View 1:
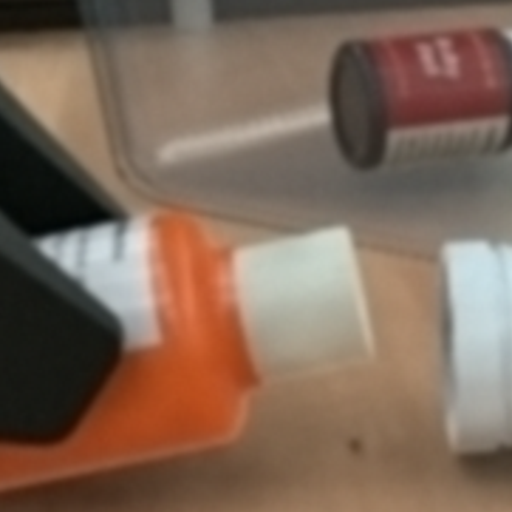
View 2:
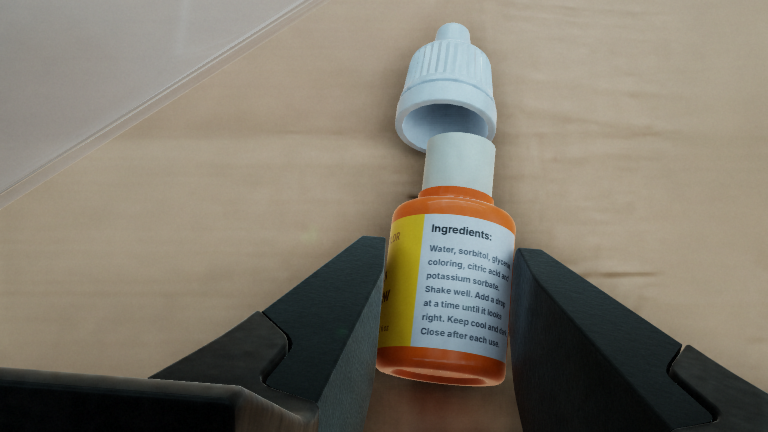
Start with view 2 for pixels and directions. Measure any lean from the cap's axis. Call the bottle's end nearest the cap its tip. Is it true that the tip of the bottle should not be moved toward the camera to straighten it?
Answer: Yes
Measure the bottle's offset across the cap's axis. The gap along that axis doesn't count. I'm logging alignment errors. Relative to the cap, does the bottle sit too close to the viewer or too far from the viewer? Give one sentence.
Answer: It sits too close to the viewer.
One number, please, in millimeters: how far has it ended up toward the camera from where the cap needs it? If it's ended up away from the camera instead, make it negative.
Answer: +5.8 mm
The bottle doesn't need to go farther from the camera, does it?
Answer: Yes, it does.
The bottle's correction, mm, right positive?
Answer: -2.8 mm
